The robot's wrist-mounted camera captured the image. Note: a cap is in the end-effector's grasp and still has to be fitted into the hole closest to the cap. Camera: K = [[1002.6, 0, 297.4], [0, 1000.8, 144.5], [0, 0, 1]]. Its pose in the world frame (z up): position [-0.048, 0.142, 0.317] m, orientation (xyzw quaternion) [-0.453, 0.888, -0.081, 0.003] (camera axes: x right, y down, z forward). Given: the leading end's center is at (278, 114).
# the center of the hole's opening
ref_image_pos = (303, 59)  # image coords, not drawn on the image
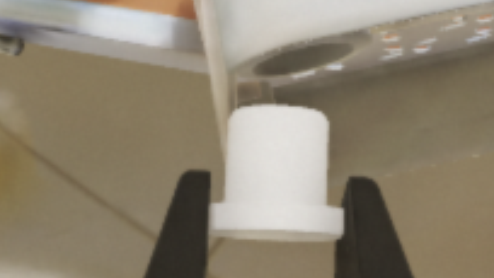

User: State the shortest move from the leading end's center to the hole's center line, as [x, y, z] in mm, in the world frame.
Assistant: [-1.9, -4.4, 0.1]
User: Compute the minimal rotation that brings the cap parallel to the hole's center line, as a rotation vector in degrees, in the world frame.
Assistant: [0, 0, 15]
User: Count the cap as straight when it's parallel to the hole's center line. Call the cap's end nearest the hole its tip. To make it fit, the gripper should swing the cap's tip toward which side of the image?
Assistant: Left
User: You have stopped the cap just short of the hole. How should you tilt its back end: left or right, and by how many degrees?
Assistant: Right, 15°
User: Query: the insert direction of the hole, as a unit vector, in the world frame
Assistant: [0.92, -0.40, 0.00]
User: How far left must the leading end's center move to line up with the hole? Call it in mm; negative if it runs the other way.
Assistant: -4.7
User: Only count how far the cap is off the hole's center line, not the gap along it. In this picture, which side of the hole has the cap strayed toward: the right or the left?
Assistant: It has strayed toward the left.
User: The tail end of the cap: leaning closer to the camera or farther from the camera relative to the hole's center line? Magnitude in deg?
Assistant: 2° closer
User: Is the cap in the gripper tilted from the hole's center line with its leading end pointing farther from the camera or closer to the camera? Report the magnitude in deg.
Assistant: 2° farther
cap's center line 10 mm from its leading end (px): (275, 190)
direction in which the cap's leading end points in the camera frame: [0.04, -0.99, 0.15]
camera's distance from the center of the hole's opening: 13.3 cm
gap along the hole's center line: 6.5 mm
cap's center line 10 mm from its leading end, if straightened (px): (295, 188)
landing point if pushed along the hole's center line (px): (268, 66)
